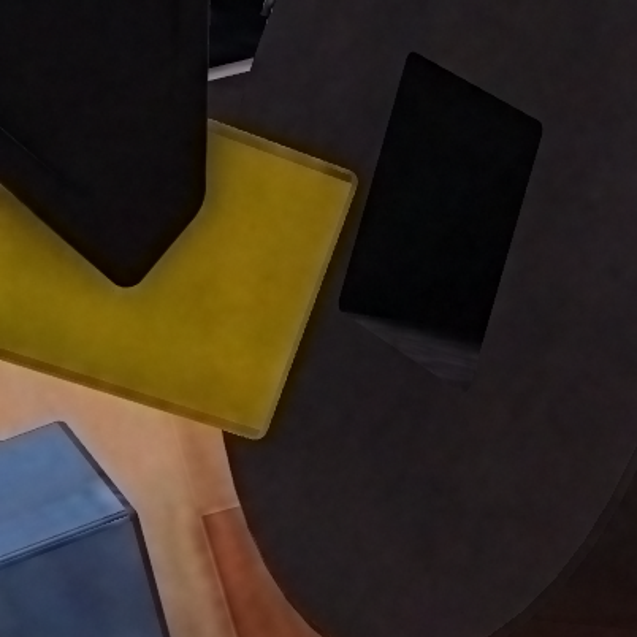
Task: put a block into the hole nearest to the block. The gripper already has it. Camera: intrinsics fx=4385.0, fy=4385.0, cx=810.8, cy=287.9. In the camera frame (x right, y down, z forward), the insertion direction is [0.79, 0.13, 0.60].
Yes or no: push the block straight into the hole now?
No. Swing the block's rear end 9 degrees toward the bottom of the picture and 3 degrees further from the camera, pivoting on its leading end. Roll it 6 degrees clockwise, as seen from its rear end. Move the block 10 mm toward the top of the picture and 4 mm further from the camera. Then slide it straight in.
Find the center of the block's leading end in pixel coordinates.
(246, 281)
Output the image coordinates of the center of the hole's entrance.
(437, 219)
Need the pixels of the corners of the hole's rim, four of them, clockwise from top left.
(409, 48), (545, 124), (467, 396), (336, 308)
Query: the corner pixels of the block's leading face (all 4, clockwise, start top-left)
(226, 125), (366, 175), (267, 444), (132, 381)
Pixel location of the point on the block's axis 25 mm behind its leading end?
(48, 213)
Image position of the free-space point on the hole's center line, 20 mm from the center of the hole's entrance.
(280, 193)
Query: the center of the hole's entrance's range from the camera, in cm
48.2 cm
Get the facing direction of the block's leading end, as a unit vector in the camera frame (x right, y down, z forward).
[0.72, 0.27, 0.63]
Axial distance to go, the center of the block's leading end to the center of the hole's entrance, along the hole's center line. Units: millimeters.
25 mm
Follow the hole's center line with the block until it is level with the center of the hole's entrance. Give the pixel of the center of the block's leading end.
(442, 310)
